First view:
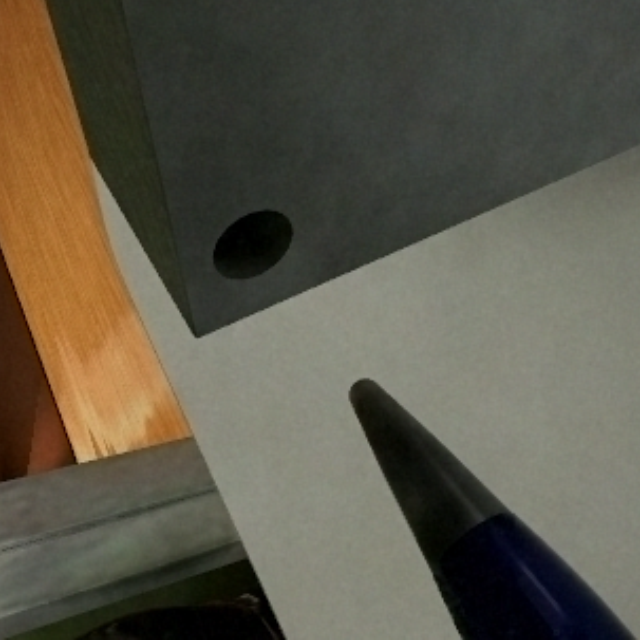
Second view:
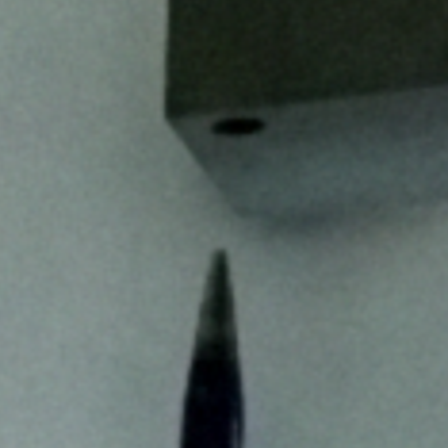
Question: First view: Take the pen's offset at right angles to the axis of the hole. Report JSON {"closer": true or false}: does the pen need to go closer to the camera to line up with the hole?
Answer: {"closer": true}
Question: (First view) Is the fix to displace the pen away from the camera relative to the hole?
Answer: No
